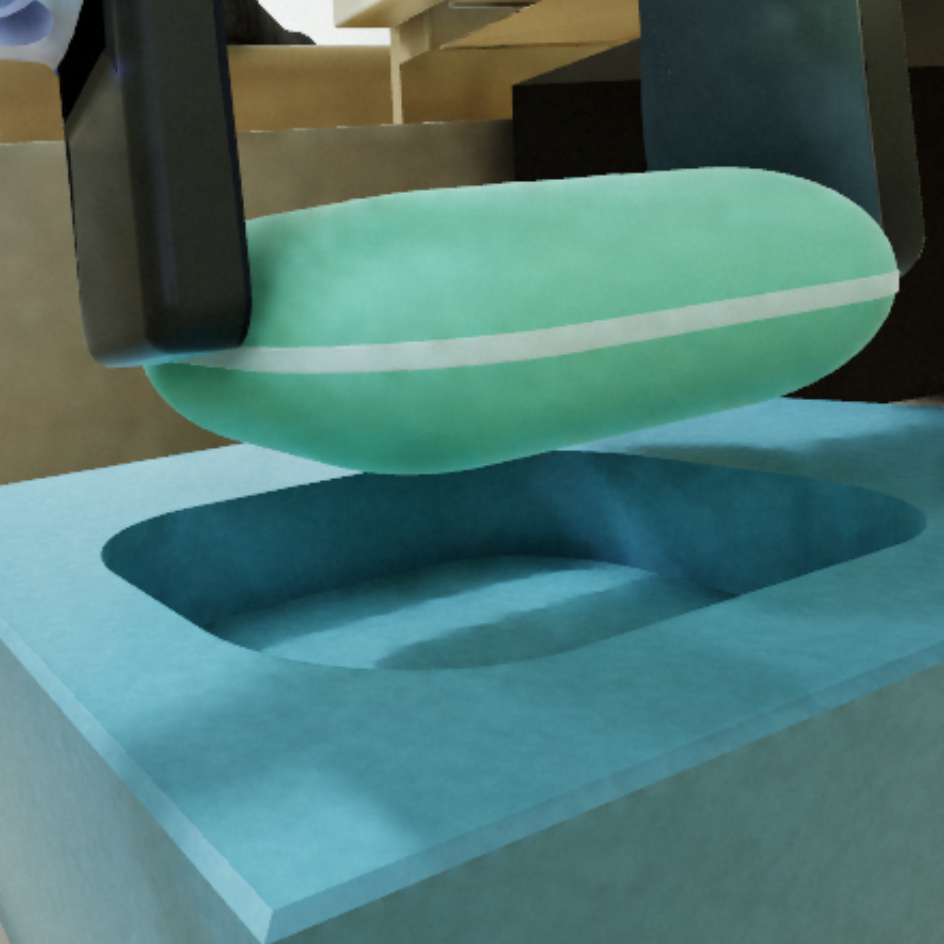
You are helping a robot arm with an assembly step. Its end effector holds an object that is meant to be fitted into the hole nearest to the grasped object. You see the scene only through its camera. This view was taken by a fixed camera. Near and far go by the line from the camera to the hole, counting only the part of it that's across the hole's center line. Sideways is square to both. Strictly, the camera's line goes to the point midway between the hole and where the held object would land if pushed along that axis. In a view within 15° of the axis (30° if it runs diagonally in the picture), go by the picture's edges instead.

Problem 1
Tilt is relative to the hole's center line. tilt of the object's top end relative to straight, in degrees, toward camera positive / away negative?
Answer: +1.9°
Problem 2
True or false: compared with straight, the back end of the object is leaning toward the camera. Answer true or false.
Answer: true
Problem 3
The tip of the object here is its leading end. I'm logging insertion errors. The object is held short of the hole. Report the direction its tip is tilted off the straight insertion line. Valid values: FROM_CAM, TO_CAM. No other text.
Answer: FROM_CAM
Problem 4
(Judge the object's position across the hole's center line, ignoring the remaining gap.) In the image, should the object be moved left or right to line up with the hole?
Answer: Left
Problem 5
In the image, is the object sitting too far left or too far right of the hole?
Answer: Right
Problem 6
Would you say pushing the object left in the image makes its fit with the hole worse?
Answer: No
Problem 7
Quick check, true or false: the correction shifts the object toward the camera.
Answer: True
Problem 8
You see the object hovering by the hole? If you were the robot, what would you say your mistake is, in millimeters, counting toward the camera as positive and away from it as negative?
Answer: -8.1 mm
